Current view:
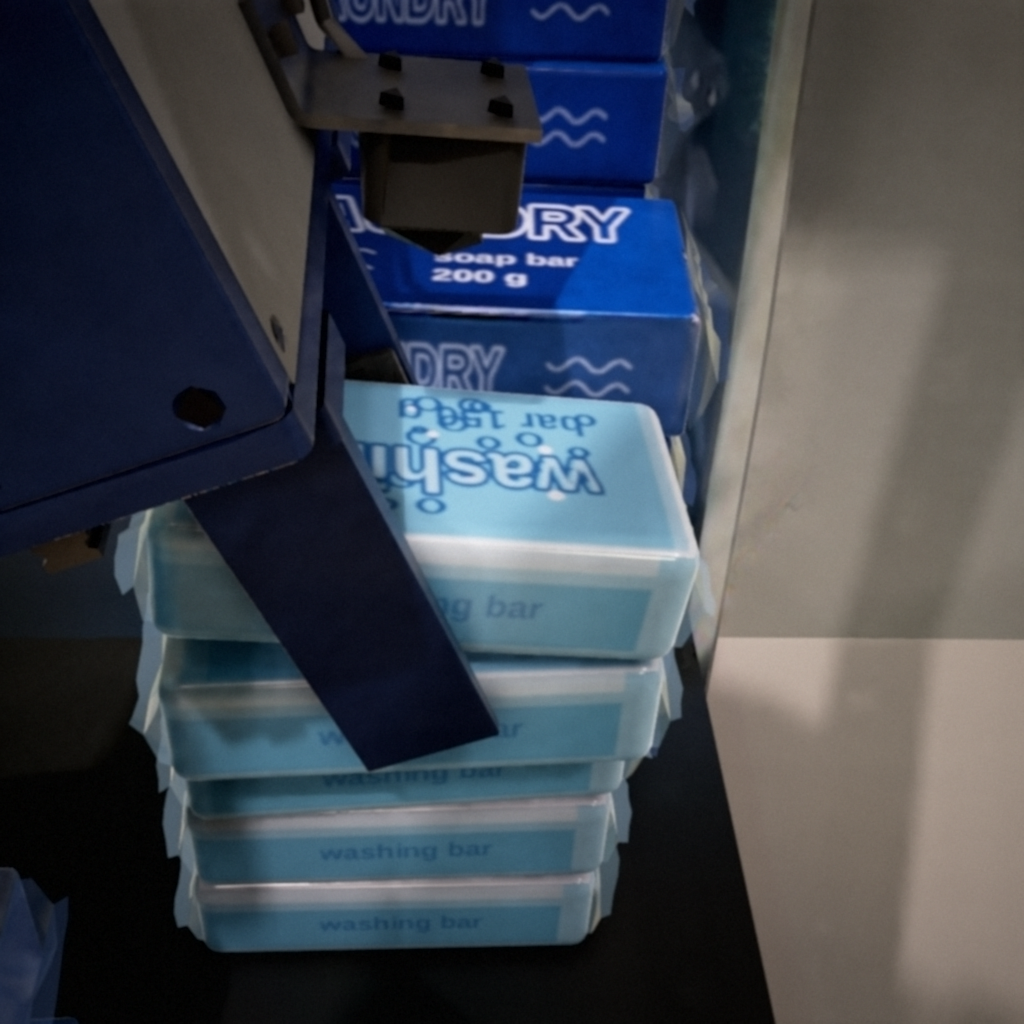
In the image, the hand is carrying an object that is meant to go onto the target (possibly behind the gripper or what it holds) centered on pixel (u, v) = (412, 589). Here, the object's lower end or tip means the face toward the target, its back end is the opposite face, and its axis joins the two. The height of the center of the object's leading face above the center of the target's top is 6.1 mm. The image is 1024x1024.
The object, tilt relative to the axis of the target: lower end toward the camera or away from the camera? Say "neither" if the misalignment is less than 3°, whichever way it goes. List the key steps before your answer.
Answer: Lower end at (415, 567)
20 mm back along its center line: (426, 488)
If it were straight, that would be at (415, 488)
The difference has a component of 0.4 px toward the camera
At about 3.19 px/mm, that's 0.4 / 3.19 = 0.1 mm
Its back end leans asin(0.1 / 20) = 0° that way
So: neither
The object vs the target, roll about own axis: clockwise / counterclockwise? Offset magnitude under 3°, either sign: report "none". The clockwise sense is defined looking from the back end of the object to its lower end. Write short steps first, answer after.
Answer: Across its lower end, its midline runs from (172, 553) to (644, 580)
Matched to the target, that would run from (171, 555) to (643, 578)
So it's rolled about 1° clockwise
So: none
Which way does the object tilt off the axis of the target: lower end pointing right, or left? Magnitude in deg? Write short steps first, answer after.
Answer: Lower end at (415, 567)
20 mm back along its center line: (426, 488)
If it were straight, that would be at (415, 488)
The difference has a component of 11.0 px right
At about 5.28 px/mm, that's 11.0 / 5.28 = 2.1 mm
Its back end leans asin(2.1 / 20) = 6° that way, so its lower end points left
So: 6° left
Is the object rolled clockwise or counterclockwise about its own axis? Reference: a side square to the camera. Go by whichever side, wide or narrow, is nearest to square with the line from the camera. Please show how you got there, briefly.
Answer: Across its lower end, its midline runs from (172, 553) to (644, 580)
Square to the camera, that would run from (177, 535) to (647, 598)
So it's rolled about 7° counterclockwise
So: Counterclockwise
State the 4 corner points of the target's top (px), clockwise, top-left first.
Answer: (187, 521), (620, 510), (661, 664), (161, 684)
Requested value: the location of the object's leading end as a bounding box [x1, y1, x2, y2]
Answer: [155, 477, 665, 666]
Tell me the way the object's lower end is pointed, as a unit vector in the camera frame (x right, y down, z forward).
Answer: [-0.15, 0.78, 0.61]
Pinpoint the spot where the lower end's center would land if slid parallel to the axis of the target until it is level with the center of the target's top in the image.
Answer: (415, 590)
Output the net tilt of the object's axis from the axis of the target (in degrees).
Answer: 6
